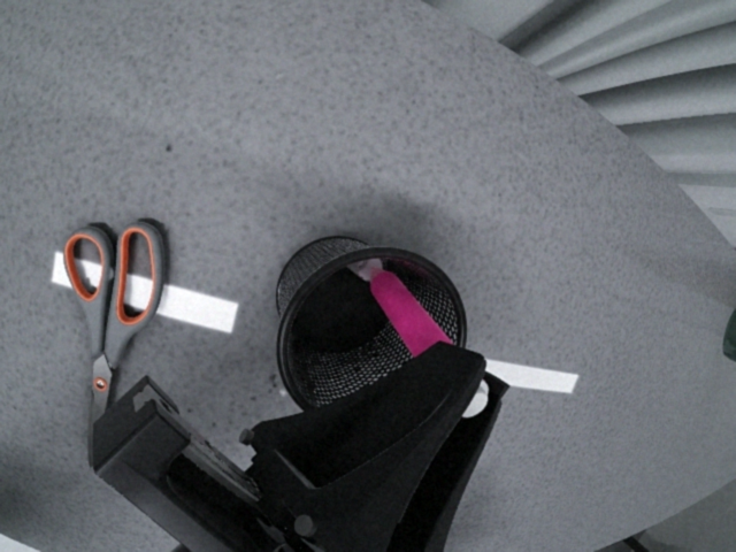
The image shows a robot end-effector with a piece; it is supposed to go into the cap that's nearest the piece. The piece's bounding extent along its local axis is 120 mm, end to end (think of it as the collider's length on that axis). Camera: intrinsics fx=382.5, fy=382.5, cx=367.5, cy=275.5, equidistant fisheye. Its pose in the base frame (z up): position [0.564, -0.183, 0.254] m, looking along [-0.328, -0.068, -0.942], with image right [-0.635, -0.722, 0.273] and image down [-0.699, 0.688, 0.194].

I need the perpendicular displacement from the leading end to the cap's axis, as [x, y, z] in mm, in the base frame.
[-0.1, 0.1, 0.0]

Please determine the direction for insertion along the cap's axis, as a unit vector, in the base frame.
[0.00, 0.00, -1.00]

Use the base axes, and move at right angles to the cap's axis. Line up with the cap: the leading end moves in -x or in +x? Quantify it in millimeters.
-x, 0.1 mm

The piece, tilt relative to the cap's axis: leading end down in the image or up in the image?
up

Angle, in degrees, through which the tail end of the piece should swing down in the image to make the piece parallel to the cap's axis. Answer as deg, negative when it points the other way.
-12

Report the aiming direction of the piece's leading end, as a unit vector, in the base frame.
[0.16, -0.14, -0.98]
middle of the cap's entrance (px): (370, 268)
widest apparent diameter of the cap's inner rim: 24 px
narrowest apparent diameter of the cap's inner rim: 23 px
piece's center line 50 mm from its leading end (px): (402, 308)
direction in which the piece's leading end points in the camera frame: [-0.27, -0.39, 0.88]
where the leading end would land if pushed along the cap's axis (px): (370, 267)
